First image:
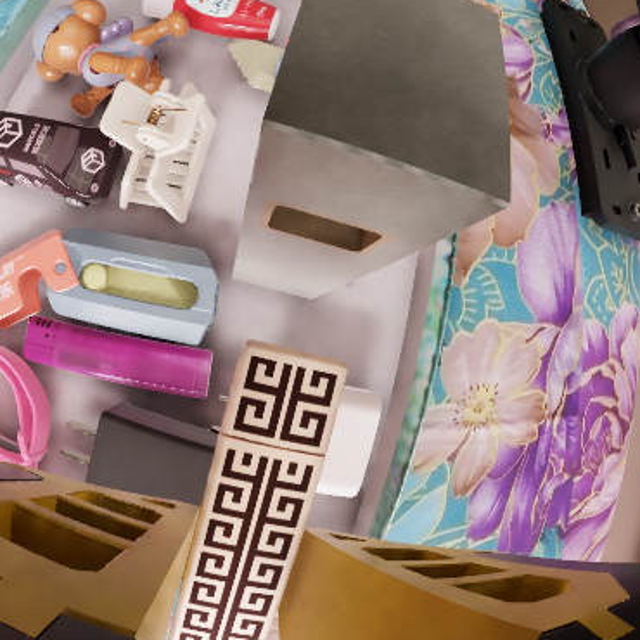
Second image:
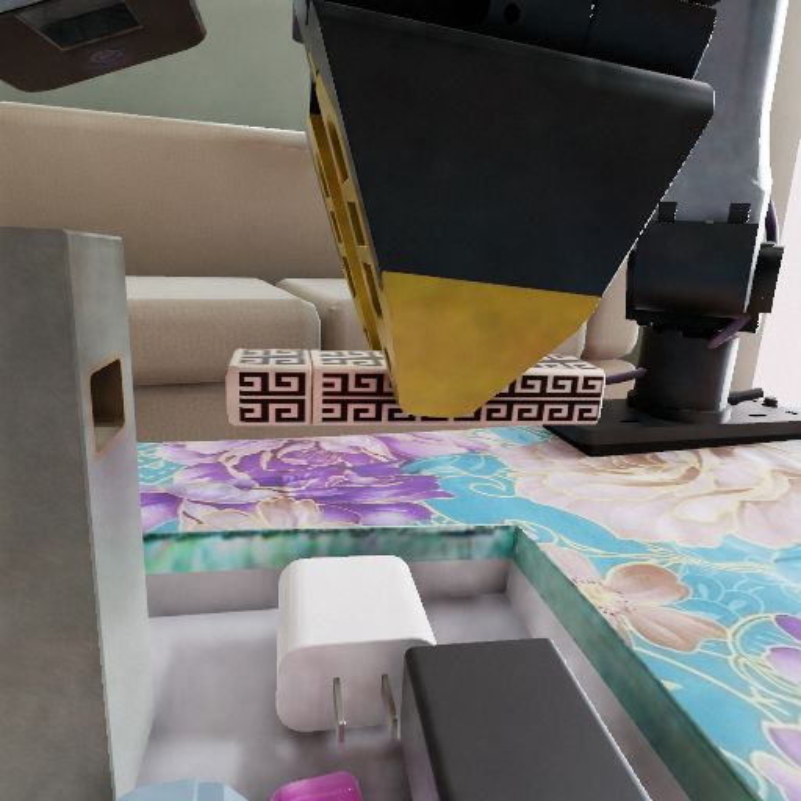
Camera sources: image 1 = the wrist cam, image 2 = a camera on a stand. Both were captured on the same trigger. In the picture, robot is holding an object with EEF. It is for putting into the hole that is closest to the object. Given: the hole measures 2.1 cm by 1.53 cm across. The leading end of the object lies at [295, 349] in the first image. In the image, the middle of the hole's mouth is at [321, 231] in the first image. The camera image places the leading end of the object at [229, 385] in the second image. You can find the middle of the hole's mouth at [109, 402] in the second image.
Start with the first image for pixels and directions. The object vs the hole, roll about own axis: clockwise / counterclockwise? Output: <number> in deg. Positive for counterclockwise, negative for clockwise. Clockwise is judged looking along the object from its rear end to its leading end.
3

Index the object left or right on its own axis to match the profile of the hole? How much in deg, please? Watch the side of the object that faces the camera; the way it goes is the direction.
Right, 3°

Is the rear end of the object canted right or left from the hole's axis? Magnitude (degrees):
0°

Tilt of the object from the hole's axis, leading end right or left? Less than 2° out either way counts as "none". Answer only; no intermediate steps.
none

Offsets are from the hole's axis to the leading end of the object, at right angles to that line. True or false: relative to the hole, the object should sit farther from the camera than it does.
True

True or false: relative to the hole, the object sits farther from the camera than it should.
False
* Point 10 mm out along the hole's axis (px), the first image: [311, 279]
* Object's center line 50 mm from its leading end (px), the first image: [231, 586]
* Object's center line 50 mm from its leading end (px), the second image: [460, 386]
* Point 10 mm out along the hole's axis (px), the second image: [161, 402]
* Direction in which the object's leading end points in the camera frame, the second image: [-0.98, 0.00, -0.19]
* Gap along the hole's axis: 23.8 mm
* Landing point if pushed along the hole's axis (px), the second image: [106, 385]
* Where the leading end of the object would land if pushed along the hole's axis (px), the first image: [323, 225]

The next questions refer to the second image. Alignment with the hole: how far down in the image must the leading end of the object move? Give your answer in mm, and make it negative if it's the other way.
3.6

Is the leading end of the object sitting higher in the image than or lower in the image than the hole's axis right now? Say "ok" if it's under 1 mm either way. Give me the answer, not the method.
Higher
